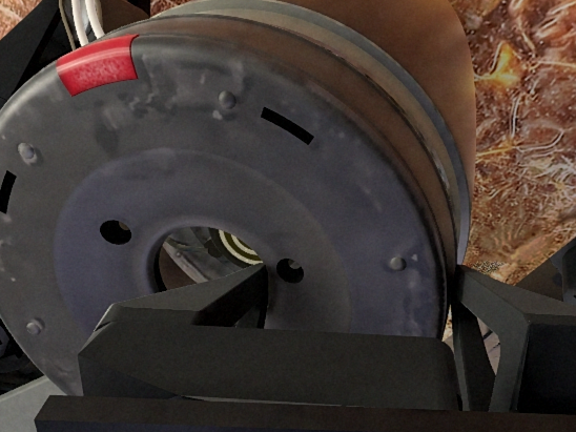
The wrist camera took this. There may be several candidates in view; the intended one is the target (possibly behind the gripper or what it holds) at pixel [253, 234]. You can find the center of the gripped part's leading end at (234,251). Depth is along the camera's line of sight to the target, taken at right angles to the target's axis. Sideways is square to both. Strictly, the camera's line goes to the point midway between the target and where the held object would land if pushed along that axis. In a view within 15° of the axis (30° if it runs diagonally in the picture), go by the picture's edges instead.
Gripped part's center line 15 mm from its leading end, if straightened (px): (217,275)
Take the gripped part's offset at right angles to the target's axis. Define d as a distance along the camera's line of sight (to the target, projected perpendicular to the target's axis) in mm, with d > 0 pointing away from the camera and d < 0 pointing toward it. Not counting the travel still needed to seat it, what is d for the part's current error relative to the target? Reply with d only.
3.0
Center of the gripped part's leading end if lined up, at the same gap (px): (243,248)
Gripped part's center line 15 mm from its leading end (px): (219,272)
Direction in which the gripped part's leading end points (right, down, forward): [0.12, -0.49, 0.86]
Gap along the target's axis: 9.6 mm
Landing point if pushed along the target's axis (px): (244,236)
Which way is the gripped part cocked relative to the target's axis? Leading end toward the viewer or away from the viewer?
Away
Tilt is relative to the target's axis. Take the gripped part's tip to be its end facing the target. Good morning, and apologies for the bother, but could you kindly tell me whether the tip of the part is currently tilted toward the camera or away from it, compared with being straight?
Away
